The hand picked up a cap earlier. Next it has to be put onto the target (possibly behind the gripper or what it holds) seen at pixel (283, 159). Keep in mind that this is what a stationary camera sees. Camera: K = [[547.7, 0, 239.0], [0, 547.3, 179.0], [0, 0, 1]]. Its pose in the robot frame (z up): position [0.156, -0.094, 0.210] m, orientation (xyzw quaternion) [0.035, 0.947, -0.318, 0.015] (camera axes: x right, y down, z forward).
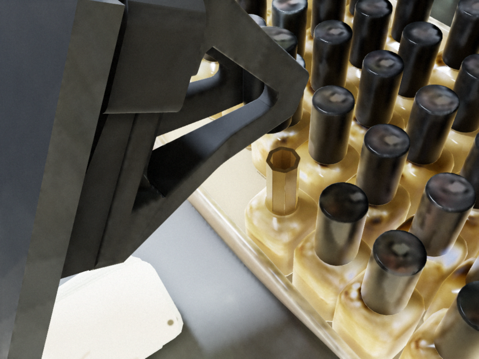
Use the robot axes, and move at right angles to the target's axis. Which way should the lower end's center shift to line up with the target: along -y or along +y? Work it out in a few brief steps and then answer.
Move right ≈ 5.3 mm, along [-1.00, 0.10, 0.00]
Move to the far side ≈ -3.3 mm, along [-0.10, -1.00, 0.00]
y: 5.3 × 0.1 + -3.3 × -1.0 = 3.8 mm
So: +y

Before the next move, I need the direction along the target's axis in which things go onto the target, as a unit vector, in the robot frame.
[0.00, 0.00, -1.00]

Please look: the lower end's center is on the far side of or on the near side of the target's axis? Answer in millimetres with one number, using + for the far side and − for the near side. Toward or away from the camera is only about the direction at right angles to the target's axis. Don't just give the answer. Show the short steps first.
Lower end at (267, 120), target at (283, 159)
Gap along the axis ≈ 16.3 mm
Pushed straight on, it lands at (267, 152)
Its miss has a component of 7.3 px to the far side
Scale that way ≈ 2.23 px/mm
Offset = 7.3 / 2.23 = 3.3 mm
So: 3.3

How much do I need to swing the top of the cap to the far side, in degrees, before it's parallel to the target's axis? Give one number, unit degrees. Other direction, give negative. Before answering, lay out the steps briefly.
Lower end at (267, 120)
10 mm back along its center line: (268, 94)
If it were straight, that would be at (267, 97)
The difference has a component of 3.5 px to the far side
At about 2.28 px/mm, that's 3.5 / 2.28 = 1.5 mm
Its top leans asin(1.5 / 10) = 9° that way, so its lower end points to the near side
So: -9

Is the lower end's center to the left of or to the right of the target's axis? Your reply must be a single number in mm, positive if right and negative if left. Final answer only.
-5.3

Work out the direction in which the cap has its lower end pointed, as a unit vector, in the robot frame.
[0.05, 0.15, -0.99]
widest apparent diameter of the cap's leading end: 49 px
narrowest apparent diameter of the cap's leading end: 30 px
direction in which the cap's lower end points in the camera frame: [0.00, 0.72, 0.70]
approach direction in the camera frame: [0.05, 0.60, 0.80]
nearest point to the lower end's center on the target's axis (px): (283, 127)
